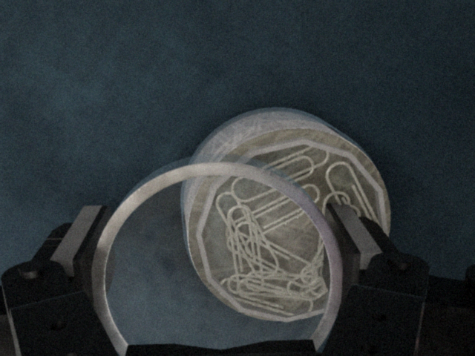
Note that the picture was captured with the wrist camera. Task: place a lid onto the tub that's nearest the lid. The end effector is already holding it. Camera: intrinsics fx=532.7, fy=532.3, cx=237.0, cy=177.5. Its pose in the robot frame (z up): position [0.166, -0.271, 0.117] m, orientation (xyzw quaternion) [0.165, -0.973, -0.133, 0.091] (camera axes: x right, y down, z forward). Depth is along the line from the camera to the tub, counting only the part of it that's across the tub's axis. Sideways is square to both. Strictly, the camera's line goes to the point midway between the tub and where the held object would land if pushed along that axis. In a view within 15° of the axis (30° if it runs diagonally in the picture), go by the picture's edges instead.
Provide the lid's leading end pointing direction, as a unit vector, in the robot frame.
[-0.11, 0.03, -0.99]
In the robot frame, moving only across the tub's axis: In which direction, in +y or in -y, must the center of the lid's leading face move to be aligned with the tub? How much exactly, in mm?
13 mm -y
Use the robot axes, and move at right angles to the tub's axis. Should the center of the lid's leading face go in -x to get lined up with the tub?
Yes
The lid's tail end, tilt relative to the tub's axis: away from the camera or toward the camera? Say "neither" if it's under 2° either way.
Toward
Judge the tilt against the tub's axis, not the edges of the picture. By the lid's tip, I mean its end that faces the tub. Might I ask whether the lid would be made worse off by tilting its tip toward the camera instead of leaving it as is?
No
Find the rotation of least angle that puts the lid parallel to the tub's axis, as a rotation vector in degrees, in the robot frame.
[-2, -6, 0]
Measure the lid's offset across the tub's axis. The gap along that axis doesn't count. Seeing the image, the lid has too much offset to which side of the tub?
The left
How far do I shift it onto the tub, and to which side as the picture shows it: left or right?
22 mm to the right
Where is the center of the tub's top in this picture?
(294, 235)
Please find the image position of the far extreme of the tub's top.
(324, 314)
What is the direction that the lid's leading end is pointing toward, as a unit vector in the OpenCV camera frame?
[-0.05, -0.22, 0.97]
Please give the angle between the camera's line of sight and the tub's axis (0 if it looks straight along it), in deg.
27
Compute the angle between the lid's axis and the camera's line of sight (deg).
22
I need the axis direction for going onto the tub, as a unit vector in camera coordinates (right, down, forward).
[-0.13, -0.29, 0.95]
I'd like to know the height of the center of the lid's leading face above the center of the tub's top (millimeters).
6
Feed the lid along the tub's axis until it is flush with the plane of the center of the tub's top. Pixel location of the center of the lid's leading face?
(216, 257)
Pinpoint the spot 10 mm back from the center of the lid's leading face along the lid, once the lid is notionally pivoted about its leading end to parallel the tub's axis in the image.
(222, 285)
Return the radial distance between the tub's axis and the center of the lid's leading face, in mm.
23
